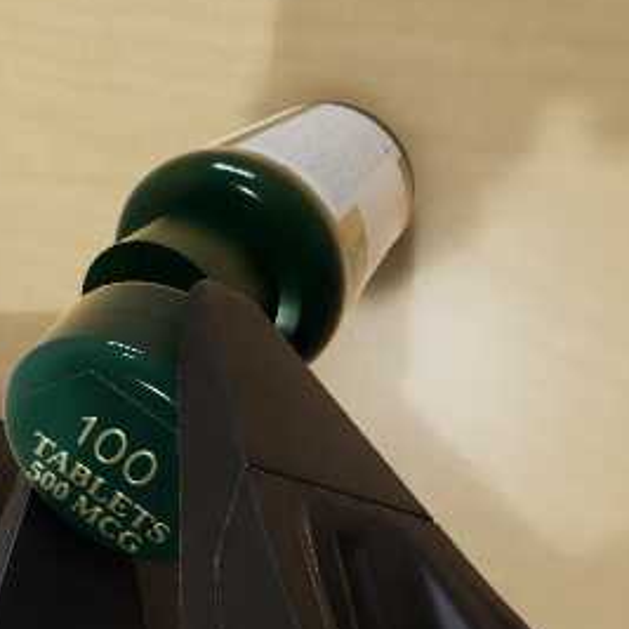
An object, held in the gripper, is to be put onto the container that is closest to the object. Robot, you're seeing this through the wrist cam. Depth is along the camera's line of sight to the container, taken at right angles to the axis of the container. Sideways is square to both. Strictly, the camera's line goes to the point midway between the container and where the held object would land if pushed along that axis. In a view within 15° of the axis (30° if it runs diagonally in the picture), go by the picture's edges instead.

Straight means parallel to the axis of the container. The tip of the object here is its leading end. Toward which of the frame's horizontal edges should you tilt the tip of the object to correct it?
Toward the bottom edge

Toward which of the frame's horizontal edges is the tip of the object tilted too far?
Toward the top edge

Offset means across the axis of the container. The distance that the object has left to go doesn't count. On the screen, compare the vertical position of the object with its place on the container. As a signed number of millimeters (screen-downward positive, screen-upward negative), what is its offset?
+8.0 mm

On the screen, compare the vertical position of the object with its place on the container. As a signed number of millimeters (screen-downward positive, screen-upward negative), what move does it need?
-8.0 mm
